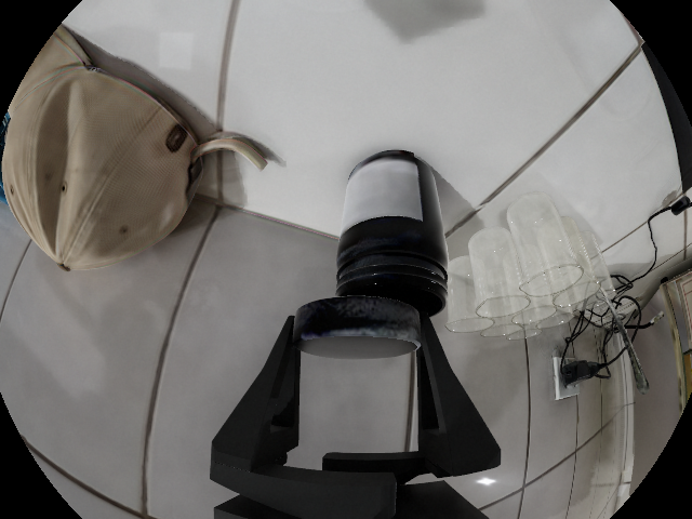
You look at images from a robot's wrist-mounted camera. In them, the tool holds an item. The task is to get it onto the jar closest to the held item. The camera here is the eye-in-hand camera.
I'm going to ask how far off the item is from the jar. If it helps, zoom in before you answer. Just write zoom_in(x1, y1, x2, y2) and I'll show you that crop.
zoom_in(220, 180, 490, 450)
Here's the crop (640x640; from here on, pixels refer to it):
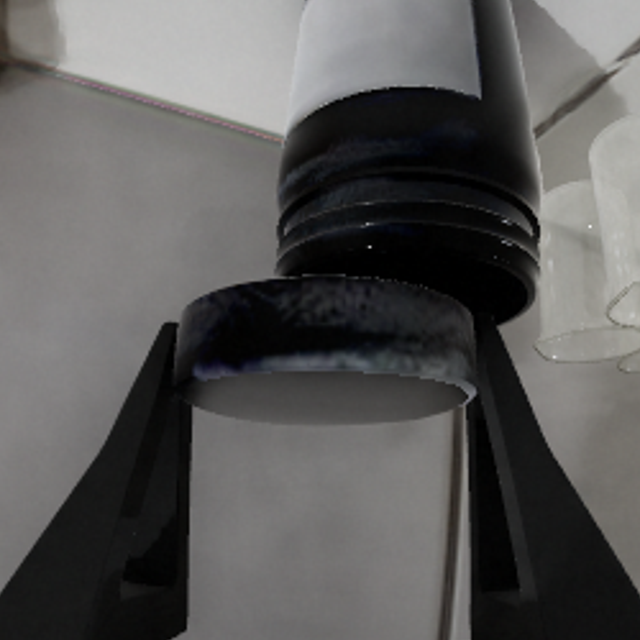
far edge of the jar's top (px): [397, 341]
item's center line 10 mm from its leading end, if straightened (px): [321, 374]
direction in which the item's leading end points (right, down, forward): [0.03, -0.85, 0.52]
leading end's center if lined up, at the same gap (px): [406, 331]
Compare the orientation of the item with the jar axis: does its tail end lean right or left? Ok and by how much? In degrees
4° right
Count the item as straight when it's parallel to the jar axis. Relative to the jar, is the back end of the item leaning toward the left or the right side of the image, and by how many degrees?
Toward the right side, 4 degrees
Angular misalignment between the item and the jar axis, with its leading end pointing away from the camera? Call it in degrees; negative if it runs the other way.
0
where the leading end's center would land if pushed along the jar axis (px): [328, 304]
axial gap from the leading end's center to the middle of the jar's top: 6.6 mm
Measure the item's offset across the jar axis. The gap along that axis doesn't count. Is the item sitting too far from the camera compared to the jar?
Yes
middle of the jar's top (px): [406, 303]
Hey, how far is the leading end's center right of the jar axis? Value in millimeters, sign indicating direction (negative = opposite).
-17.6
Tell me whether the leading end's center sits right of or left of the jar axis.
left
